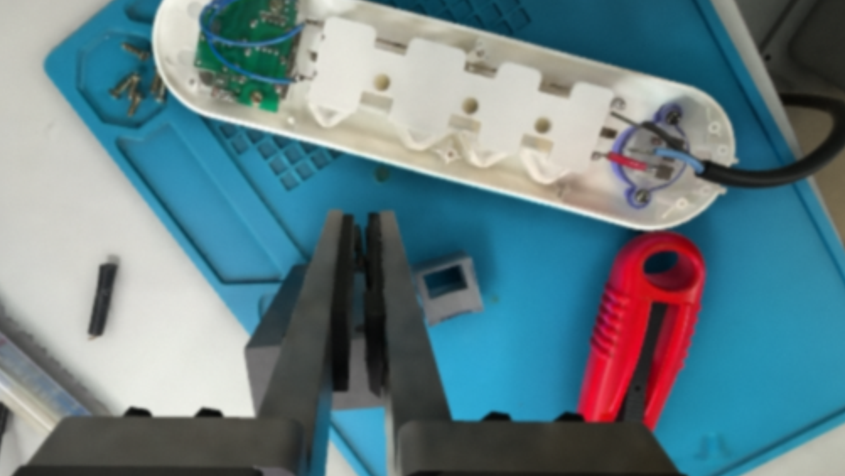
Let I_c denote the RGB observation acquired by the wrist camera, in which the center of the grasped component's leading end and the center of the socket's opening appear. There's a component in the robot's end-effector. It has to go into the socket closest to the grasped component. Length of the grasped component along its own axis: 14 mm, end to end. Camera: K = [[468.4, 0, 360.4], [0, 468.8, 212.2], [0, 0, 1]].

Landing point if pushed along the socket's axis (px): (367, 324)
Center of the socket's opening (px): (366, 328)
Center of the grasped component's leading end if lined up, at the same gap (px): (360, 275)
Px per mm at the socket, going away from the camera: 1.5
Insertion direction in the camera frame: [0.11, 0.98, 0.19]
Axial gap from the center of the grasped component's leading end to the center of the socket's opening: 15.8 mm

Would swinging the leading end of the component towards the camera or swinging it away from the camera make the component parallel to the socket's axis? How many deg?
0°
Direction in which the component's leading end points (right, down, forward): [0.11, 0.98, 0.19]
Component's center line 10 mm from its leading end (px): (357, 238)

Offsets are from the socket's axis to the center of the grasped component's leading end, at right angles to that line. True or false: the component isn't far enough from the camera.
False

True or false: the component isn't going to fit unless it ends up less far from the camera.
True
